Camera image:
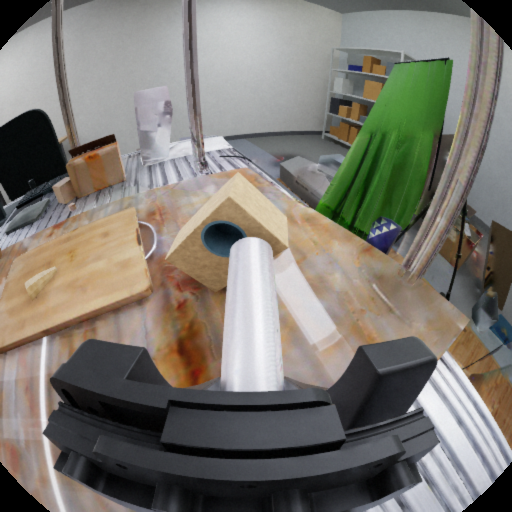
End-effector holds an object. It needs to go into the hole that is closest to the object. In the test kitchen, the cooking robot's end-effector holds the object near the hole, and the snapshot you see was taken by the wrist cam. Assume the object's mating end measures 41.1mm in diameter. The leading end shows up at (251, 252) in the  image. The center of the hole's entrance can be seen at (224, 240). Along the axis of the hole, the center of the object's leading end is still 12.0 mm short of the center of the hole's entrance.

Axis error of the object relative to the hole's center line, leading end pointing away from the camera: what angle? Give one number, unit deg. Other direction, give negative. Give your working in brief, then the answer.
If it were straight, the object would be seen about 43° from end-on
It's seen about 44° from end-on
Its tail end leans 44 - 43 = 1° farther from the camera, so its leading end points closer to the camera
So: -1
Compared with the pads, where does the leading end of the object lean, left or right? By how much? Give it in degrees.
0 deg
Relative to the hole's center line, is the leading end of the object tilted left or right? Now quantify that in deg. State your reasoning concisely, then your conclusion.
Leading end at (251, 252)
50 mm back along its center line: (251, 295)
If it were straight, that would be at (245, 294)
The difference has a component of 5.9 px right
At about 1.22 px/mm, that's 5.9 / 1.22 = 4.8 mm
Its tail end leans asin(4.8 / 50) = 6° that way, so its leading end points left
So: 6 deg left
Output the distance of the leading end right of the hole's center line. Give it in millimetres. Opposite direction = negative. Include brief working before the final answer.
Leading end at (251, 252), hole at (224, 240)
Gap along the axis ≈ 12.0 mm
Pushed straight in, it lands at (252, 244)
Its miss has a component of 28.6 px right
Scale that way ≈ 1.0 px/mm
Offset = 28.6 / 1.0 = 28.6 mm
So: 28.6
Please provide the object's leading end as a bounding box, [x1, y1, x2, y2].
[230, 236, 272, 266]
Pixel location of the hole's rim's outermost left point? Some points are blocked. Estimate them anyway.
(203, 236)
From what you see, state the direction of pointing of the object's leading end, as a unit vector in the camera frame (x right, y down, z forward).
[-0.02, -0.71, 0.71]
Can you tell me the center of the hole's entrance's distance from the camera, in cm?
22.9 cm
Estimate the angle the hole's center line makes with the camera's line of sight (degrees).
42
